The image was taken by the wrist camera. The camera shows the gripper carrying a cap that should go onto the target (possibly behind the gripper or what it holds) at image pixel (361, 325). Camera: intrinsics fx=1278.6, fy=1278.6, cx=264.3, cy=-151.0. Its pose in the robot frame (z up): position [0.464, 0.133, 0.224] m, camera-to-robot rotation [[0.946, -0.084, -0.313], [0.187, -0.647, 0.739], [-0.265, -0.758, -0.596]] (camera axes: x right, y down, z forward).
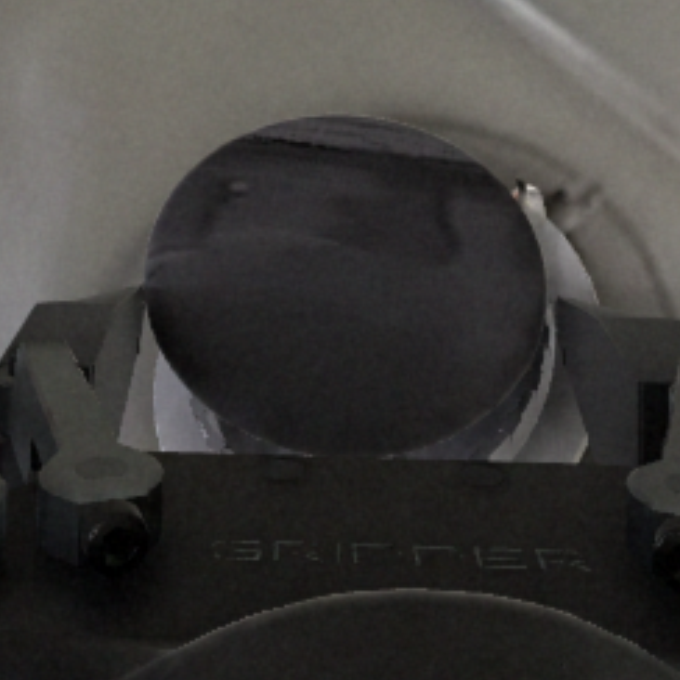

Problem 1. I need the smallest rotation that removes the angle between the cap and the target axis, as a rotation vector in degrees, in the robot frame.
[10, -13, 0]
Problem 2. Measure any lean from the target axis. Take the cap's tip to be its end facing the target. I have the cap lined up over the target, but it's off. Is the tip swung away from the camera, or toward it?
Toward the camera.
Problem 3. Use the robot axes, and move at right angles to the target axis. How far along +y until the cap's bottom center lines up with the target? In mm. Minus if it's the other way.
-3.4
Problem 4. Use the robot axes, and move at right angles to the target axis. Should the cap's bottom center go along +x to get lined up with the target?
yes
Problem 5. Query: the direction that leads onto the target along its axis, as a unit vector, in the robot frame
[0.00, 0.00, -1.00]
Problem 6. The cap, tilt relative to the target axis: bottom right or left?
left
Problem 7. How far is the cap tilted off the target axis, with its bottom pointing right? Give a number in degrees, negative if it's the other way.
-16
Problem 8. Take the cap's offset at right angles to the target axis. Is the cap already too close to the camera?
No
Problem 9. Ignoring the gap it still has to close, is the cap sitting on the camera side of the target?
No
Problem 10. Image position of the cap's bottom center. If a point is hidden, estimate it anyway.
(344, 273)
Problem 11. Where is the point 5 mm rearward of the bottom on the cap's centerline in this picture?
(344, 254)
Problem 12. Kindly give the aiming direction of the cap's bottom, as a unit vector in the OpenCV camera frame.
[0.01, 0.85, 0.52]
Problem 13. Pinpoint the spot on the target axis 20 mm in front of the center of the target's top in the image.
(335, 261)
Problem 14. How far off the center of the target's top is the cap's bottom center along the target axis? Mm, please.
10.9 mm
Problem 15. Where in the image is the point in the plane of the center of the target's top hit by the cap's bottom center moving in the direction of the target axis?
(357, 307)
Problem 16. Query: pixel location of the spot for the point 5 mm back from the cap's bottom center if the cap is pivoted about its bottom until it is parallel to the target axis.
(337, 257)
